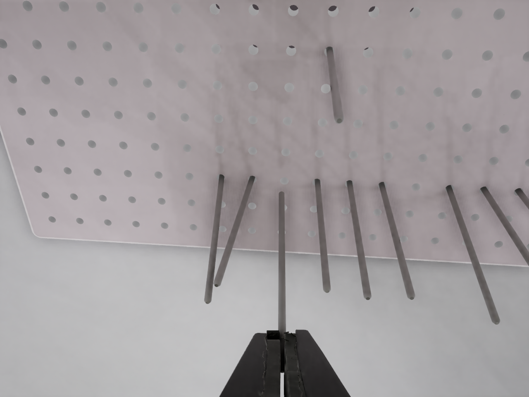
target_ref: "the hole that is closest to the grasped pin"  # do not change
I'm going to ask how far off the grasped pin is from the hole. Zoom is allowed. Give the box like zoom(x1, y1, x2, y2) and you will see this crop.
zoom(220, 150, 330, 260)
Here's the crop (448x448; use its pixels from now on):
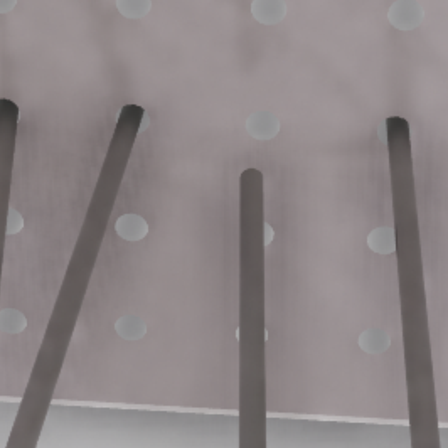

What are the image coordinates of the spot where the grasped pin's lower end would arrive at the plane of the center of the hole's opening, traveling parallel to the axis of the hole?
(256, 125)

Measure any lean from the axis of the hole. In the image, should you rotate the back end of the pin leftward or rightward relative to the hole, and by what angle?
Leftward, 4°

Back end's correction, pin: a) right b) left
b

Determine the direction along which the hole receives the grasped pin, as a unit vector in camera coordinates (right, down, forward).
[0.09, -0.53, 0.85]

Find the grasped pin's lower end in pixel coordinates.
(251, 172)

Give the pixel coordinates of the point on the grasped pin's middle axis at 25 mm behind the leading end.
(252, 433)

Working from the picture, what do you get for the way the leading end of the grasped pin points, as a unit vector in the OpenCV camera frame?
[0.03, -0.66, 0.76]

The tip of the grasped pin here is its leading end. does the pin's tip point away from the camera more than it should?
no

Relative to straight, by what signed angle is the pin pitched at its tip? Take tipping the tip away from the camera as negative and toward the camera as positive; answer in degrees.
+9°

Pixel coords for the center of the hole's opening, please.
(262, 125)

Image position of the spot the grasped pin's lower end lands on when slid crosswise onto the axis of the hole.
(257, 173)

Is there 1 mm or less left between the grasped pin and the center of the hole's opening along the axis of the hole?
No

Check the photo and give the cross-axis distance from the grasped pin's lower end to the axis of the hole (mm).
0 mm
